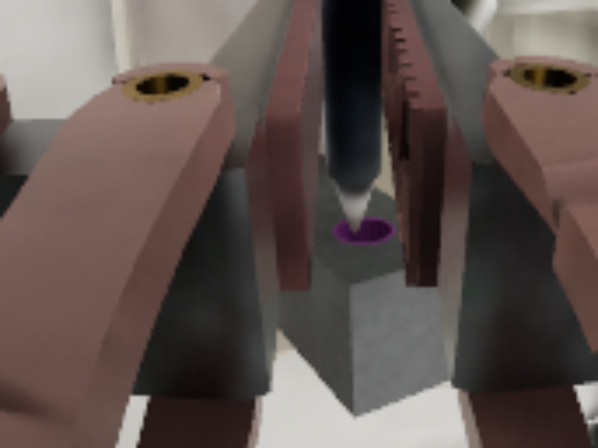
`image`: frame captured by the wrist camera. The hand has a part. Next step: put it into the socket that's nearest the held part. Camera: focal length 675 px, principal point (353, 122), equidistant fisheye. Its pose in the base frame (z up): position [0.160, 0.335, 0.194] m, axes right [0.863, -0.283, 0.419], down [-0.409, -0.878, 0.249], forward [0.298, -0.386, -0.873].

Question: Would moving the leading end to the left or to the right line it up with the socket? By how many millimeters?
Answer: 1.9 mm right
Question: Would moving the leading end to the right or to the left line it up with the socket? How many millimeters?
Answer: 1.9 mm right
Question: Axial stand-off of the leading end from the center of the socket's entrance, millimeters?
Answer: 0.3 mm
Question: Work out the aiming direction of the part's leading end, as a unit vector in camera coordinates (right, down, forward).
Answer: [0.01, 0.78, 0.63]
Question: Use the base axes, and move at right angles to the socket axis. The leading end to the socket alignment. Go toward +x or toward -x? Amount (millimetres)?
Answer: 1.9 mm +x
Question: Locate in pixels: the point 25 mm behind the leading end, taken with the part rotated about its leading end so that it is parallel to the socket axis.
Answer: (351, 116)
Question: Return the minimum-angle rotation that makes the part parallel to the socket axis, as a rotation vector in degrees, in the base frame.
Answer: [-20, 6, -9]
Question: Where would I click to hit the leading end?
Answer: (354, 230)
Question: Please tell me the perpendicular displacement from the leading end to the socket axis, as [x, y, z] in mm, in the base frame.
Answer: [1.9, -0.6, 0.2]
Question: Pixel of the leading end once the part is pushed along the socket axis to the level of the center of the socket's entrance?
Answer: (354, 231)
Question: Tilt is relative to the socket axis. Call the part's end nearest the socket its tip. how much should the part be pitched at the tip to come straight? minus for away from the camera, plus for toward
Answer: +22°
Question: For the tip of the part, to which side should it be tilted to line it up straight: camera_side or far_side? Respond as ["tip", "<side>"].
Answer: ["tip", "camera_side"]
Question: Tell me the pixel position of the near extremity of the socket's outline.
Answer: (364, 242)
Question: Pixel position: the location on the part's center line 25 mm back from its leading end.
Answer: (353, 140)
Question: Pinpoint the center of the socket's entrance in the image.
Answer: (363, 230)
